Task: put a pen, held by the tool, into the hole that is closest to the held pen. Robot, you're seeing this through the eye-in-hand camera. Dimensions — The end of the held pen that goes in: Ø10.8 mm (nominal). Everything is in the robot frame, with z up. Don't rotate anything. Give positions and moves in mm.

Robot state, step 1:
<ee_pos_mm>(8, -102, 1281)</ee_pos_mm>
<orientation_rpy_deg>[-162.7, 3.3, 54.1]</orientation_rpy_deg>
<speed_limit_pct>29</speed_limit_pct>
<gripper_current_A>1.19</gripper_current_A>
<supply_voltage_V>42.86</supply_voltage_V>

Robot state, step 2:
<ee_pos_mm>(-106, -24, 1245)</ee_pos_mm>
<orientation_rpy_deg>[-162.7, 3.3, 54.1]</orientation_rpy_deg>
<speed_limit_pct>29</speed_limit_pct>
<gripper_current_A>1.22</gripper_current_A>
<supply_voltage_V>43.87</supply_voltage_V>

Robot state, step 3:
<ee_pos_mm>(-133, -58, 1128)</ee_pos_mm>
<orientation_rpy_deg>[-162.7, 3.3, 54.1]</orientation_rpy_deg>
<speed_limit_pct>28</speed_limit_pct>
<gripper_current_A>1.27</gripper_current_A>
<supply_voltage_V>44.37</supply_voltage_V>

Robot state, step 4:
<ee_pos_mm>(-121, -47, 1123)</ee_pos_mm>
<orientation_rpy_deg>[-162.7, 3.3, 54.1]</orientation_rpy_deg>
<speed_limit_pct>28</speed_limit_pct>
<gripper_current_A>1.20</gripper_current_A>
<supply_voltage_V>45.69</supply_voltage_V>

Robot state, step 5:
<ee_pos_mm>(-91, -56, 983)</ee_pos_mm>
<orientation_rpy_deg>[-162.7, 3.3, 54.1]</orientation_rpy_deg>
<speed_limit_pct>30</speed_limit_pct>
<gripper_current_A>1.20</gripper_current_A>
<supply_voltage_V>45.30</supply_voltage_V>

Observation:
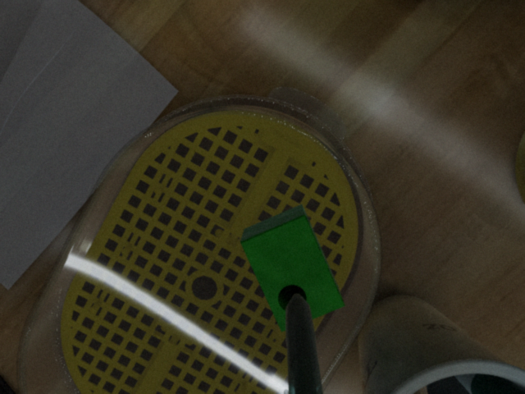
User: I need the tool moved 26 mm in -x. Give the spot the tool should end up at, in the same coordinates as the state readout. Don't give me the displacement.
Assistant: (-117, -56, 983)
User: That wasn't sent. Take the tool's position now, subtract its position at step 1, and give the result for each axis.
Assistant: (-99, 46, -298)
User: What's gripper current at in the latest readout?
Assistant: 1.20 A
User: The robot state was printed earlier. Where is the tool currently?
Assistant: (-91, -56, 983)
